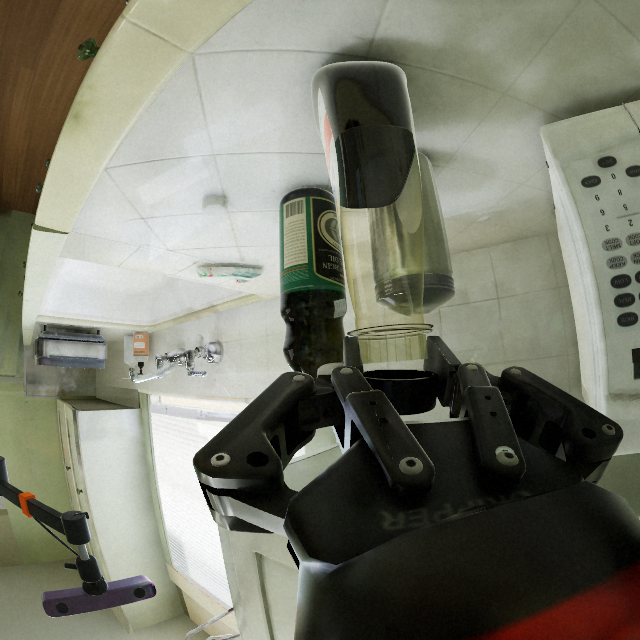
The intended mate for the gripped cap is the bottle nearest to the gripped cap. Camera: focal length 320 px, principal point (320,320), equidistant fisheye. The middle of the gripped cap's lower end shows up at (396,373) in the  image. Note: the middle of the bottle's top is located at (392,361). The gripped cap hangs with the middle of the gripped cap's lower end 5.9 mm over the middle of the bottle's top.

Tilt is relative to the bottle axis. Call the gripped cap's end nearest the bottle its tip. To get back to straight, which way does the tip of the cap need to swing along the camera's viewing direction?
Away from the camera
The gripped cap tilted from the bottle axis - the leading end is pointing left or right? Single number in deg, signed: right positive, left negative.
+5
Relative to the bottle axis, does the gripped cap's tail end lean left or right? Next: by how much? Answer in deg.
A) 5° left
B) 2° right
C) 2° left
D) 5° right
A
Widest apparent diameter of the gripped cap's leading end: 83 px
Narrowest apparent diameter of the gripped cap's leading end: 11 px
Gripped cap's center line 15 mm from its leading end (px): (395,403)
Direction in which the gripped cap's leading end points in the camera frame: [0.00, -1.00, 0.04]
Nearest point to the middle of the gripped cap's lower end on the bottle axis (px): (393,373)
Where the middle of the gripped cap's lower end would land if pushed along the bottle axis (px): (395,361)
